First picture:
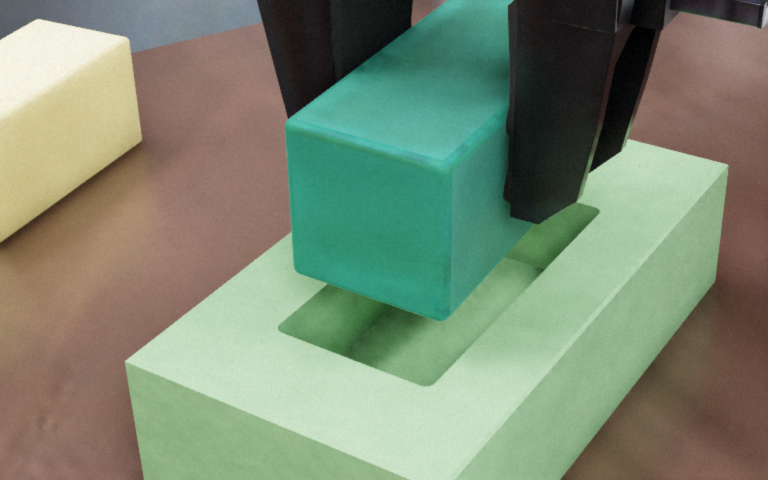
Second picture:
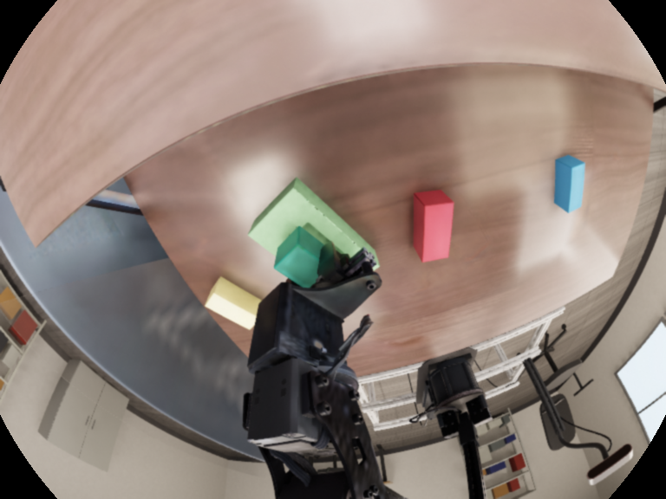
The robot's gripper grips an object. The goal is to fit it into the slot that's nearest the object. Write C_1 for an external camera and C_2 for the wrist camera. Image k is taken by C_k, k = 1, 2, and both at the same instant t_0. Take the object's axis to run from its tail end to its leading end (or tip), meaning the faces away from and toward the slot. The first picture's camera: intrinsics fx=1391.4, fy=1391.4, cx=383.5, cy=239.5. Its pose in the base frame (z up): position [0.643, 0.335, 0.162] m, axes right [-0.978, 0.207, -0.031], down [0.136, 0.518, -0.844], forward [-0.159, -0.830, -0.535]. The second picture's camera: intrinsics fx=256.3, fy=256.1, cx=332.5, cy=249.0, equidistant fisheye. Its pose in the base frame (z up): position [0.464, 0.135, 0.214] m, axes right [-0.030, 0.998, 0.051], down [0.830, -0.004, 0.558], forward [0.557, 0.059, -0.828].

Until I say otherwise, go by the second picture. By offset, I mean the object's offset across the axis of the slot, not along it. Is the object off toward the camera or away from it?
toward

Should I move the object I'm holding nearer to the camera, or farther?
I should move it farther.

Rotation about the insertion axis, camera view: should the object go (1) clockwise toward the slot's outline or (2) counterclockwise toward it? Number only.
1

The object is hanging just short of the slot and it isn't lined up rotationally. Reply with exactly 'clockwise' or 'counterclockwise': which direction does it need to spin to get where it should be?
clockwise

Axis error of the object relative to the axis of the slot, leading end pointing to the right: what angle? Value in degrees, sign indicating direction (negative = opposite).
-1

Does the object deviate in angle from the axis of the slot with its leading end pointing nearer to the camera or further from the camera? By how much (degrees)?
Further, 1°

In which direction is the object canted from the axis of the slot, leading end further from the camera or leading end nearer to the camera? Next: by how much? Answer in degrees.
Further, 1°
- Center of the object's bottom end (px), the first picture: [454, 212]
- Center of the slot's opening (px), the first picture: [447, 266]
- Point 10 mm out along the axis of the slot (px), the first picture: [447, 217]
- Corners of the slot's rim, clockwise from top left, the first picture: [272, 330], [462, 169], [603, 209], [429, 388]
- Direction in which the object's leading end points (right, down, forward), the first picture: [0.01, 0.84, 0.55]
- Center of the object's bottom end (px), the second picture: [315, 256]
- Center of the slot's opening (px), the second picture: [321, 254]
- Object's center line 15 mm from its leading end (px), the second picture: [315, 267]
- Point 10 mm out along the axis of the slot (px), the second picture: [321, 260]
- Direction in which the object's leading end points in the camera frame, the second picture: [-0.07, -0.55, 0.83]
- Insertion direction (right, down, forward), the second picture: [-0.05, -0.56, 0.83]
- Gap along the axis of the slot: 7.5 mm
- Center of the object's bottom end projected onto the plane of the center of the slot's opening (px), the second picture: [315, 251]
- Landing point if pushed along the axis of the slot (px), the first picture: [454, 248]
